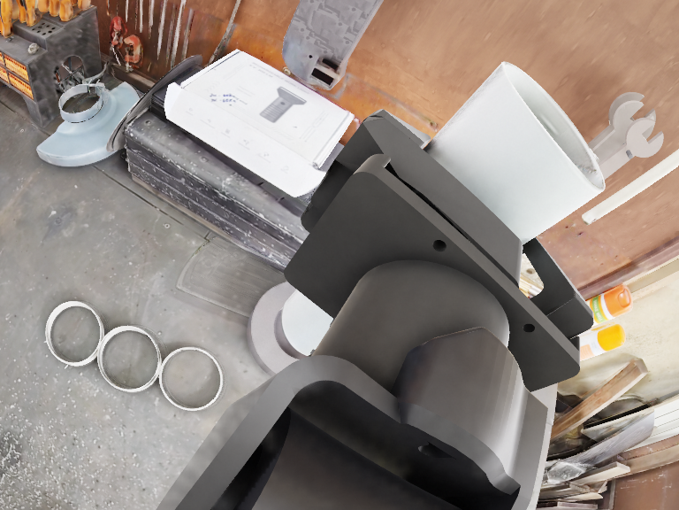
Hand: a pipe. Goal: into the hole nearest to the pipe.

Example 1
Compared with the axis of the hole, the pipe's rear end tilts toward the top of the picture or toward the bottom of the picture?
up
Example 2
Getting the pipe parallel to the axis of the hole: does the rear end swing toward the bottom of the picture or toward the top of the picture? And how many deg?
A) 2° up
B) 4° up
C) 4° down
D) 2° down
D
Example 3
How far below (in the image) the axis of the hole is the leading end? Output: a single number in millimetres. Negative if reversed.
8
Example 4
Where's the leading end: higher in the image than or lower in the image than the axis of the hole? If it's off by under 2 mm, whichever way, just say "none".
lower
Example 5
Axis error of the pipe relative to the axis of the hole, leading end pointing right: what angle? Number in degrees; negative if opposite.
-1
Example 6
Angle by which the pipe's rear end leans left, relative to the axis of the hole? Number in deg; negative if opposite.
-1
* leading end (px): (313, 323)
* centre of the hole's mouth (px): (303, 329)
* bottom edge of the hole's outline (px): (302, 360)
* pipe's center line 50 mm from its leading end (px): (333, 307)
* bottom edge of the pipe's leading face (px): (313, 357)
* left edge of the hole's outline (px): (273, 325)
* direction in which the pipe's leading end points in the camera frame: [-0.43, 0.45, 0.79]
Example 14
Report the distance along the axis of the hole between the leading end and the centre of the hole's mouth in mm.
Hard to tell at this size: roughly 47 to 91 mm. A closer look would settle it.
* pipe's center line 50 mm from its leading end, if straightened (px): (332, 309)
